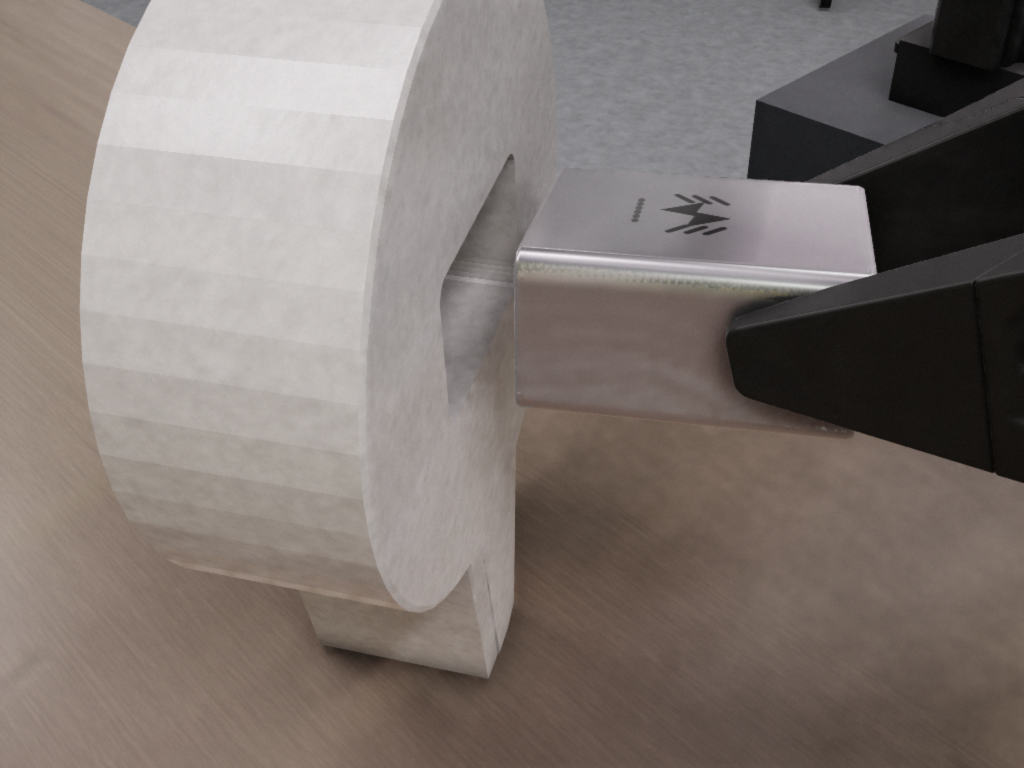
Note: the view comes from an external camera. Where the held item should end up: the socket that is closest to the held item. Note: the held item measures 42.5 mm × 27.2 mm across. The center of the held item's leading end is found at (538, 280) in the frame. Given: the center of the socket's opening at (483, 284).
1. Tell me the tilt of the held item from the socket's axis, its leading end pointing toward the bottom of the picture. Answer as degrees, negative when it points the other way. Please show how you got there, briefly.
Leading end at (538, 280)
30 mm back along its center line: (720, 295)
If it were straight, that would be at (719, 303)
The difference has a component of 8.7 px toward the top of the picture
At about 6.22 px/mm, that's 8.7 / 6.22 = 1.4 mm
Its tail end leans asin(1.4 / 30) = 3° that way, so its leading end points toward the bottom of the picture
Answer: 3
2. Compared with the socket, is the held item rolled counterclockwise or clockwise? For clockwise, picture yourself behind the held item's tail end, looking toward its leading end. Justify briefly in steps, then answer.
Across its leading end, its midline runs from (538, 352) to (538, 203)
Matched to the socket, that would run from (541, 344) to (535, 210)
So it's rolled about 11° clockwise
Answer: Clockwise
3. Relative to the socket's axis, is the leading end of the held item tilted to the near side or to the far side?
Near side
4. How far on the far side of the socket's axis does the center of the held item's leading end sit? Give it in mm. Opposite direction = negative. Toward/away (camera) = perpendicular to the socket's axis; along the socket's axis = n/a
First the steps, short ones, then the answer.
Leading end at (538, 280), socket at (483, 284)
Gap along the axis ≈ 10.0 mm
Pushed straight in, it lands at (480, 273)
Its miss has a component of 4.1 px to the near side
Scale that way ≈ 1.48 px/mm
Offset = 4.1 / 1.48 = 2.8 mm
Answer: -2.8
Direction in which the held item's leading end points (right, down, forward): [-0.98, -0.10, 0.19]
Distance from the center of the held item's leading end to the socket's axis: 3.2 mm
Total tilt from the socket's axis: 3 deg
